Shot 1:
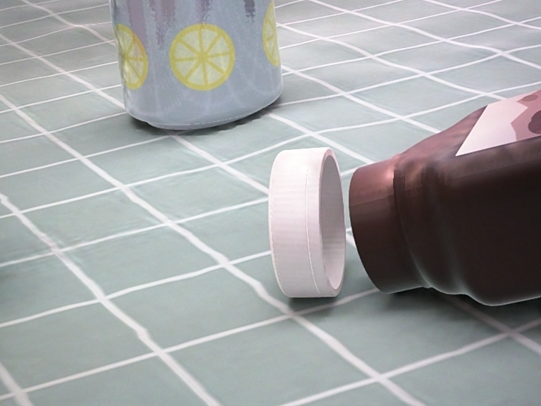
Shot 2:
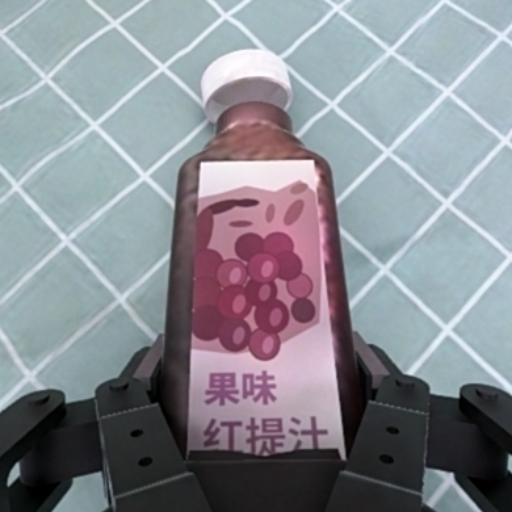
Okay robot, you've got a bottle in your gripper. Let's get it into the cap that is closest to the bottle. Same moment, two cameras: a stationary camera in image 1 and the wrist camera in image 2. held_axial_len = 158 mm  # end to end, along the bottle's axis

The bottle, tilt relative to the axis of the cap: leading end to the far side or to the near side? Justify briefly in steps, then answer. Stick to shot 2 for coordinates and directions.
If it were straight, the bottle would be seen about 61° from end-on
It's seen about 46° from end-on
Its back end leans 61 - 46 = 15° to the near side, so its leading end points to the far side
Final answer: Far side
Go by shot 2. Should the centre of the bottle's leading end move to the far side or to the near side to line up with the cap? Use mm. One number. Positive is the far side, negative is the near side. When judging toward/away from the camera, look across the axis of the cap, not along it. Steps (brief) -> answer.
Shot 2: leading end at [253, 131], cap at [248, 105]
Shot 1: leading end at [376, 229], cap at [332, 221]
Let g be the gap along the axis, d the offset away from shot 2's camera, and s the offset to the right in shot 2
s ≈ 0.3 mm
In shot 2 it looks 11.4 mm out along the axis: 0.84 g + 0.54 d = 11.4
In shot 1 it looks 2.6 mm across the axis (down is positive): 0.89 d - 0.45 s = 2.6
Solving: g = 11.6 mm, d = 3.1 mm
Final answer: -3.1
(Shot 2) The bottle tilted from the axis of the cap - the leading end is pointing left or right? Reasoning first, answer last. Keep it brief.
Leading end at [253, 131]
50 mm back along its center line: [256, 225]
If it were straight, that would be at [272, 235]
The difference has a component of 13.6 px left
At about 2.4 px/mm, that's 13.6 / 2.4 = 5.7 mm
Its back end leans asin(5.7 / 50) = 7° that way, so its leading end points right
Final answer: Right
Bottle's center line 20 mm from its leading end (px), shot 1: [444, 214]
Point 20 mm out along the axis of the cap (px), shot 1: [405, 219]
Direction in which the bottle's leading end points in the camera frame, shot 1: [-0.88, 0.22, 0.42]
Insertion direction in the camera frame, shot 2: [-0.16, -0.96, 0.23]
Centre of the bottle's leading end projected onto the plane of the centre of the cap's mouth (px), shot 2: [249, 108]
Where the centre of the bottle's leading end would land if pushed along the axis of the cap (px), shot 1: [334, 231]
